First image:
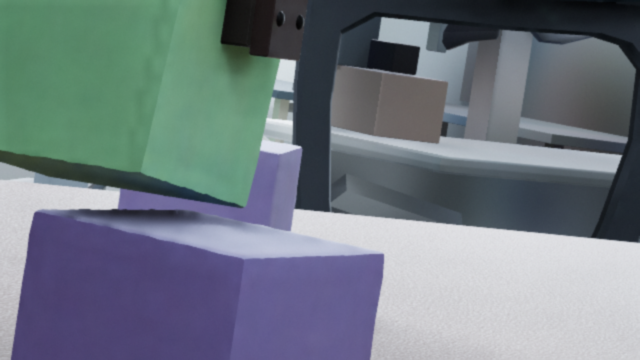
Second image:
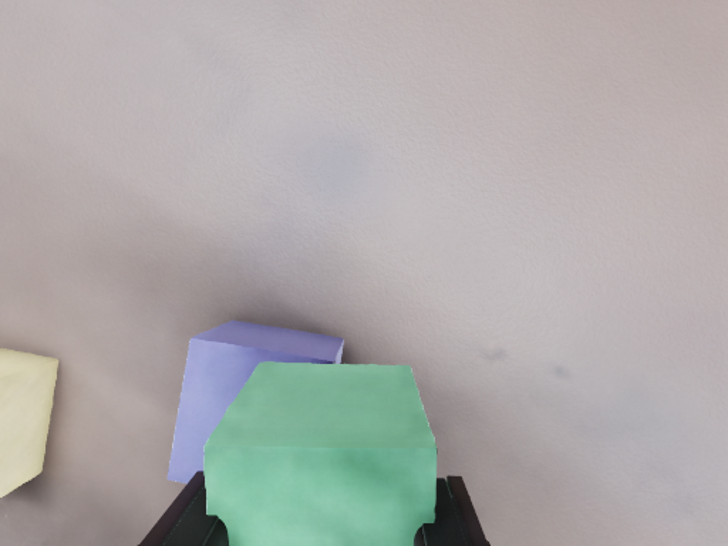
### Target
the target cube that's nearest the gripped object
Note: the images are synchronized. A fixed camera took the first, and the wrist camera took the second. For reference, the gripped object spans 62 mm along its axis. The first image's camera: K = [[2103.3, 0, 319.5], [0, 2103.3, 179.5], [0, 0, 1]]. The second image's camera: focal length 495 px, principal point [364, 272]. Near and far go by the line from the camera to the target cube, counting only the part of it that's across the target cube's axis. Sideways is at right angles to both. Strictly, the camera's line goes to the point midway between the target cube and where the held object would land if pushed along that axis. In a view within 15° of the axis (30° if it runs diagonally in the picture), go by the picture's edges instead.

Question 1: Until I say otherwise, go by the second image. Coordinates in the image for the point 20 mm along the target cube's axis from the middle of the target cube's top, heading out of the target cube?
[235, 439]
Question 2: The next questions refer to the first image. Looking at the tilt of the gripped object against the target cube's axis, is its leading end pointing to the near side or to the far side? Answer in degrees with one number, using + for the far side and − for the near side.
-8
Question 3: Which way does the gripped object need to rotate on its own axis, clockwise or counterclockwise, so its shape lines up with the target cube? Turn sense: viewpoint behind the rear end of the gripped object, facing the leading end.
clockwise
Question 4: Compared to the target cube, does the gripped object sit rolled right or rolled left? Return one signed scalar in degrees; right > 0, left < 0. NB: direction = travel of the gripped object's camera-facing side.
+9
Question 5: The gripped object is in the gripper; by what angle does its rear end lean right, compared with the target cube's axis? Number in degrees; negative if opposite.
+3
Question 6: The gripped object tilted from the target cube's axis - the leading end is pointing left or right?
left
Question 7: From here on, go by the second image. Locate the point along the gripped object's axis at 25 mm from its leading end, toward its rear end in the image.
[330, 471]
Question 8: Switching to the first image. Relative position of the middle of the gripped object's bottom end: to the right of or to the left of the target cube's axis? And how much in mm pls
left, 30 mm
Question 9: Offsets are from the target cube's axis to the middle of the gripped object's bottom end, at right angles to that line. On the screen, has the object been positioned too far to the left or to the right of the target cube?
It has been positioned too far to the left.
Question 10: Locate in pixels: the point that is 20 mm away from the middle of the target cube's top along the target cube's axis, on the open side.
[225, 144]
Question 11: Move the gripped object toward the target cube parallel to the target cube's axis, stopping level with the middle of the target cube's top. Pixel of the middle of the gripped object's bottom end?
[87, 204]
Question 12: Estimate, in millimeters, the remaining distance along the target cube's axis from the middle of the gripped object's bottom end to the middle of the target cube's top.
7 mm
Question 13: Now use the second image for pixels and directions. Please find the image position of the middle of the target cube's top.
[249, 421]
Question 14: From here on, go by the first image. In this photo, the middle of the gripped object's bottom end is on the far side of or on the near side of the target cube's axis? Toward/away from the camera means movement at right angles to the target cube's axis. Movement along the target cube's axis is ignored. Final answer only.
far side
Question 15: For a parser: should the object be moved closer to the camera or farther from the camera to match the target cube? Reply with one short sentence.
It should be moved closer to the camera.
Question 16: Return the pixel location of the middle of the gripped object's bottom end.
[91, 176]
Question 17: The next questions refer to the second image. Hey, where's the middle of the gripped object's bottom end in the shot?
[334, 434]
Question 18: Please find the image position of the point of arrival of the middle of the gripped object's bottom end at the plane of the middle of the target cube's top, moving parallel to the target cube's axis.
[336, 428]
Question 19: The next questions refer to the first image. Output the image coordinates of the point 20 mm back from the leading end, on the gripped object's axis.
[107, 94]
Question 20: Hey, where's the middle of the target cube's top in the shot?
[212, 230]
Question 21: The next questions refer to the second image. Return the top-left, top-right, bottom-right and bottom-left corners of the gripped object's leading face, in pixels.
[258, 360], [411, 362], [406, 504], [262, 502]
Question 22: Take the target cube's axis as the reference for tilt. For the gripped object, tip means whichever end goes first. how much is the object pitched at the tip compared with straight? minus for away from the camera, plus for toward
+7°
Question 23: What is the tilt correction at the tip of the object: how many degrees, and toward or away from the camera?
7° away from the camera
